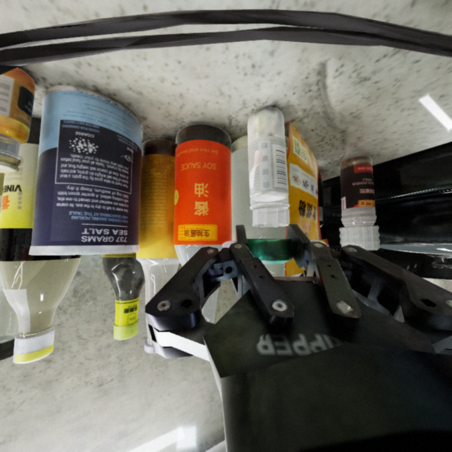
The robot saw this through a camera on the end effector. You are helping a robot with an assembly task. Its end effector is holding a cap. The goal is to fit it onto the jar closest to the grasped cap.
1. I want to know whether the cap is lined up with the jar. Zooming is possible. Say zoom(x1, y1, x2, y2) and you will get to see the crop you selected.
zoom(210, 200, 320, 310)
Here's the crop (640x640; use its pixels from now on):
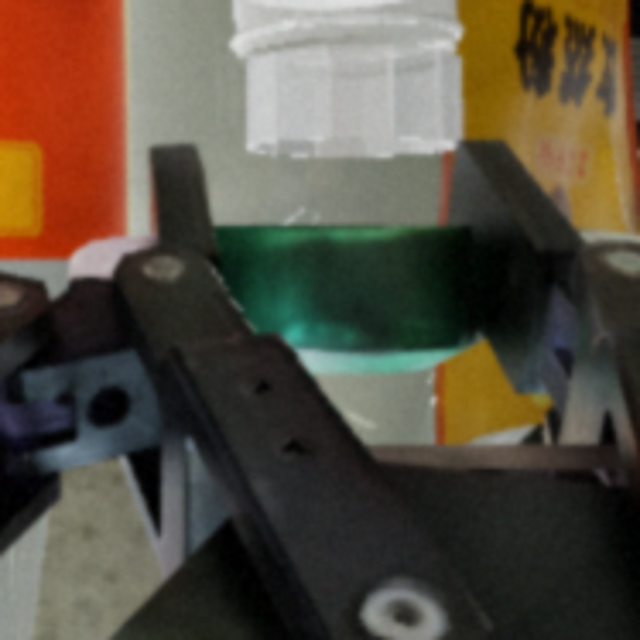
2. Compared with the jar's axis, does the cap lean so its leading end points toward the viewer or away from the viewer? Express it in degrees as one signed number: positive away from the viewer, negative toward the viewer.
-2
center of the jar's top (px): (350, 148)
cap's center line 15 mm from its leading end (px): (330, 328)
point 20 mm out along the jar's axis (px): (353, 267)
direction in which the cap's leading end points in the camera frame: [-0.01, -1.00, 0.06]
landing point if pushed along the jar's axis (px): (327, 134)
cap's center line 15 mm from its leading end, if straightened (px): (330, 328)
